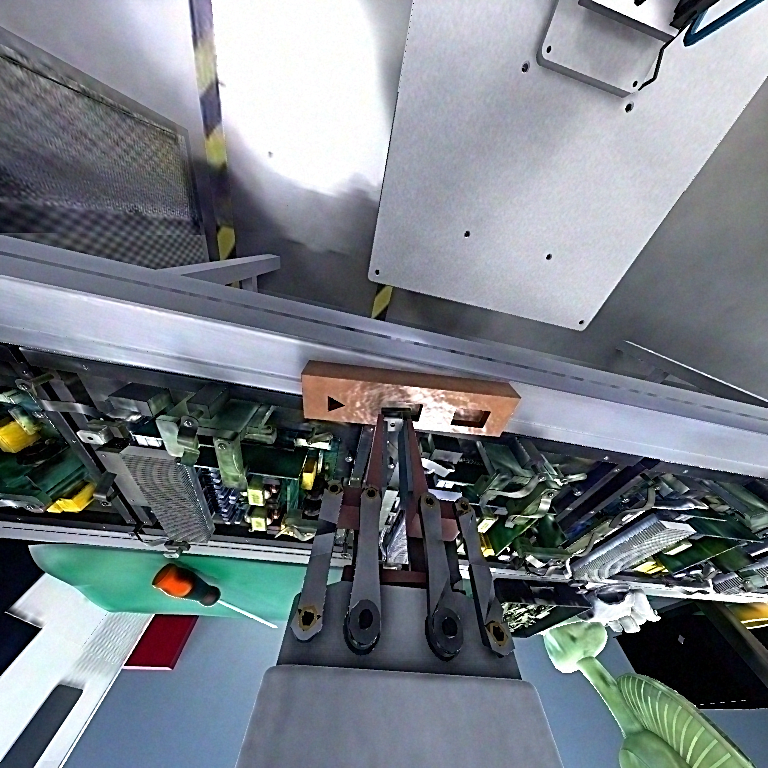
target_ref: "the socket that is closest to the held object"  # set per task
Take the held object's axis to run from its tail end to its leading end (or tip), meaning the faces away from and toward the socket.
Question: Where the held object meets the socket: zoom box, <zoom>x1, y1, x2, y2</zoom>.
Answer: <zoom>340, 330, 450, 440</zoom>
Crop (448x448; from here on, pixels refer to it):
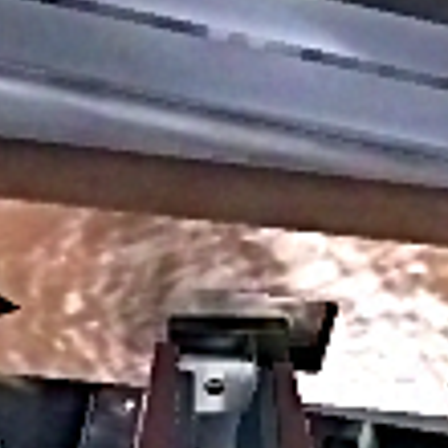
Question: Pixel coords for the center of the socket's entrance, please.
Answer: [258, 332]
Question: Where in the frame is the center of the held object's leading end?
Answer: [227, 342]
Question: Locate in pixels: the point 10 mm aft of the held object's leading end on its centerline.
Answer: [229, 374]
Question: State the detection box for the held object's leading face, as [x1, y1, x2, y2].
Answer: [168, 315, 288, 368]
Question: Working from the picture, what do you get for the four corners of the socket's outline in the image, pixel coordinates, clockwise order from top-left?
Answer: [192, 287], [340, 302], [319, 374], [180, 360]
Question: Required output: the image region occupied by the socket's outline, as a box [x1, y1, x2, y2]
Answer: [180, 287, 340, 374]
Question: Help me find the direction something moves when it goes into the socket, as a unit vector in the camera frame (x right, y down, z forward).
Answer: [0.00, -0.54, 0.84]
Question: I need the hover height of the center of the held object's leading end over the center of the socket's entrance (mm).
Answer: 3.4
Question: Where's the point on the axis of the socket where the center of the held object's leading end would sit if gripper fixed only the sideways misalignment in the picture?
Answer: [259, 343]
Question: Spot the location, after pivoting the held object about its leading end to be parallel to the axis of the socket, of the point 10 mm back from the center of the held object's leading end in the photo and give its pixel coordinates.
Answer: [230, 377]
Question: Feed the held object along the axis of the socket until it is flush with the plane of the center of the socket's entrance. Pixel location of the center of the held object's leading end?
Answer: [226, 331]
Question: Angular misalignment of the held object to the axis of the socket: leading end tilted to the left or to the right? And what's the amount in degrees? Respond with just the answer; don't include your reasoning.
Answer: 0°
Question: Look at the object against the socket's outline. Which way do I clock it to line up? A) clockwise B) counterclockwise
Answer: A
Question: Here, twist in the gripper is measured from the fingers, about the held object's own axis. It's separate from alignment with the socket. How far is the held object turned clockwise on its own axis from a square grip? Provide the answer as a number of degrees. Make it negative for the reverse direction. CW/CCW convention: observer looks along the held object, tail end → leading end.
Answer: -11
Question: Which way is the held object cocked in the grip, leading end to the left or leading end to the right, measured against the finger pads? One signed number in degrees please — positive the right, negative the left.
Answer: 0
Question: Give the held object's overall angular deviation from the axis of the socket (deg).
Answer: 4
